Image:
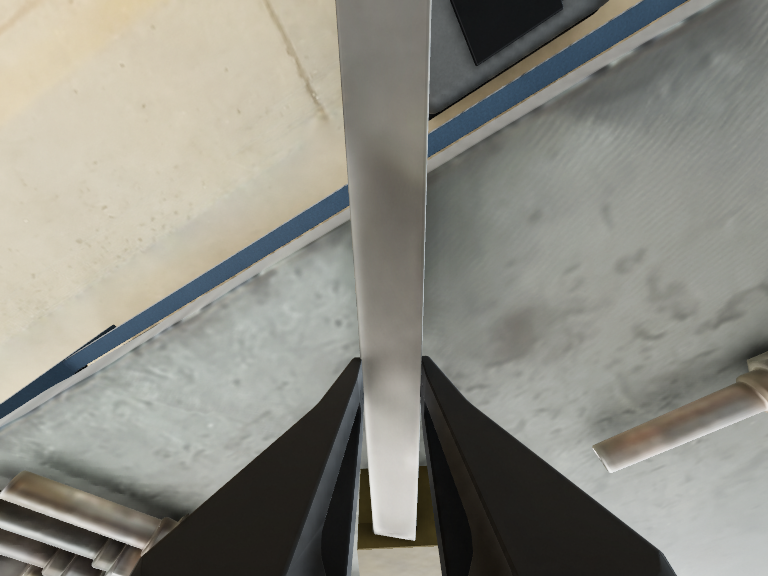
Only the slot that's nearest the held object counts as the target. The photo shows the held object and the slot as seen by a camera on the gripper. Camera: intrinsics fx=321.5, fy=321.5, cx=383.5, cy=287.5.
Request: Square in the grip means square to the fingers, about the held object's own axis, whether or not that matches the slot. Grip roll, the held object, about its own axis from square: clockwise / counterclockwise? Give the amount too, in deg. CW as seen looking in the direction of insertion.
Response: Clockwise, 9°
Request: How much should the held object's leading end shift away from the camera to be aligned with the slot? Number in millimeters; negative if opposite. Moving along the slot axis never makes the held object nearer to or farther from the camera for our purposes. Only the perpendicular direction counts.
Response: 3.5
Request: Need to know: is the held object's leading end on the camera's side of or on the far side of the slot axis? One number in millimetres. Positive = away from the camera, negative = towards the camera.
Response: -3.5
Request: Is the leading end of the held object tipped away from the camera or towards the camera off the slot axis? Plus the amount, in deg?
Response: 0°
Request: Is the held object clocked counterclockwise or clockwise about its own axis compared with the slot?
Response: Clockwise
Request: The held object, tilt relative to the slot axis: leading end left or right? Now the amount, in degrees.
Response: 0°
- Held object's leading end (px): (394, 532)
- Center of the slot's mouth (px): (394, 523)
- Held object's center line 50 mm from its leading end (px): (393, 456)
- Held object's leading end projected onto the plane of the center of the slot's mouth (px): (394, 532)
